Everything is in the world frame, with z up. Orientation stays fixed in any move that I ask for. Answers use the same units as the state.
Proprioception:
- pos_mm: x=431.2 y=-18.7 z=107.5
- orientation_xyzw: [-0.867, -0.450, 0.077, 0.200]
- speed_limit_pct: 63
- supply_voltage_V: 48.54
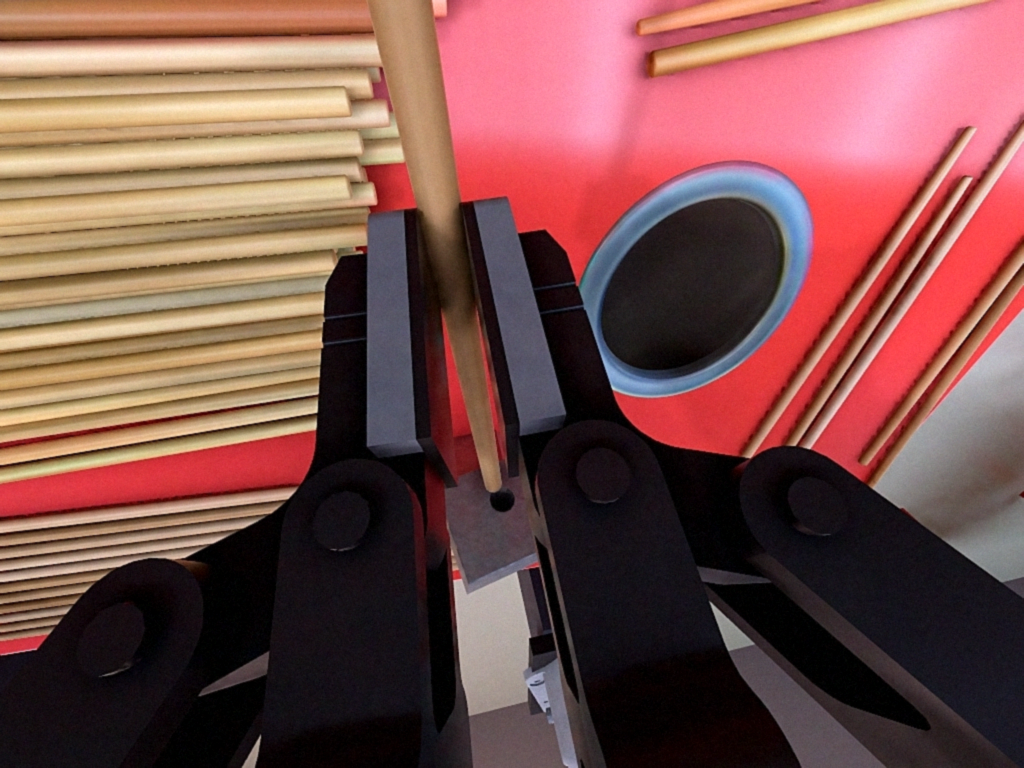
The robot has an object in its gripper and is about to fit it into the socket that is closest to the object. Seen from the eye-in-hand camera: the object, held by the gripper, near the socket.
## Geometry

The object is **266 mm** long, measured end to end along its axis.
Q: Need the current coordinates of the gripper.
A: x=431.2 y=-18.7 z=107.5
